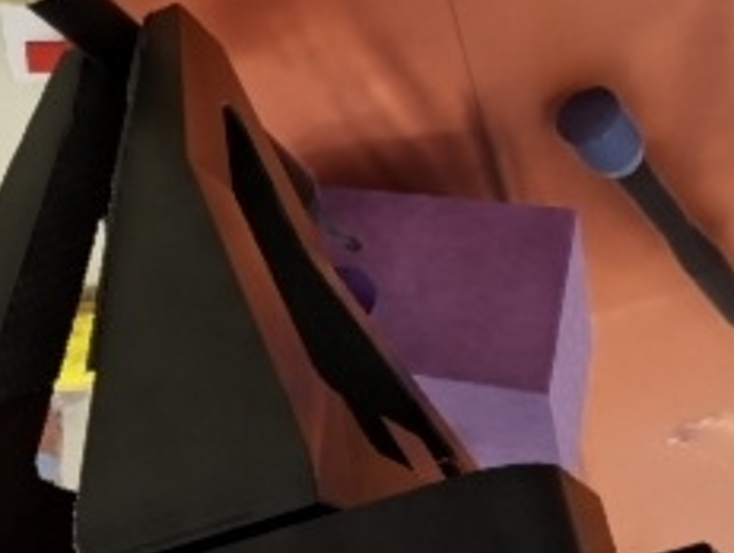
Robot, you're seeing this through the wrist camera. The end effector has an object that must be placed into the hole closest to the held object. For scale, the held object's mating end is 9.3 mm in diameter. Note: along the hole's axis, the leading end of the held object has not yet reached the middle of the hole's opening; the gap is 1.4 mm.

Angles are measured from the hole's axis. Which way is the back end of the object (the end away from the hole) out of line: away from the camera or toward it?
Toward it
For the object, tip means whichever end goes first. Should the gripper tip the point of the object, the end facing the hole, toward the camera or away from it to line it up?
Toward the camera
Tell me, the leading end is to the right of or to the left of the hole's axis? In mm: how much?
6.6 mm right
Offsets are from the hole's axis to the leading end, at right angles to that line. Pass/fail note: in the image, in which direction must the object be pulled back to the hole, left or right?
Left
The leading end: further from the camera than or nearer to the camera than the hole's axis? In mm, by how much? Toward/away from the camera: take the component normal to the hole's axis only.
6.7 mm further
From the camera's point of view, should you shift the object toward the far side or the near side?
The near side
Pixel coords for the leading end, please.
(360, 250)
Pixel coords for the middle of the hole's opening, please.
(340, 298)
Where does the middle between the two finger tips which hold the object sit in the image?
(147, 48)
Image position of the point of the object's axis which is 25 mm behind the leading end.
(301, 200)
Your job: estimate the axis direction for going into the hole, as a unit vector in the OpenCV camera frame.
[0.21, 0.62, 0.76]
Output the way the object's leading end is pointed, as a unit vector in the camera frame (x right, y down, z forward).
[0.40, 0.43, 0.81]
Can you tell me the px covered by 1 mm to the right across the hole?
5.6
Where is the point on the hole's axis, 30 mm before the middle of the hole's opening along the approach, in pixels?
(299, 205)
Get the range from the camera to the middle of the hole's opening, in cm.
21.0 cm
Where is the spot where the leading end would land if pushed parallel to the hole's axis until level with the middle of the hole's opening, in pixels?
(362, 254)
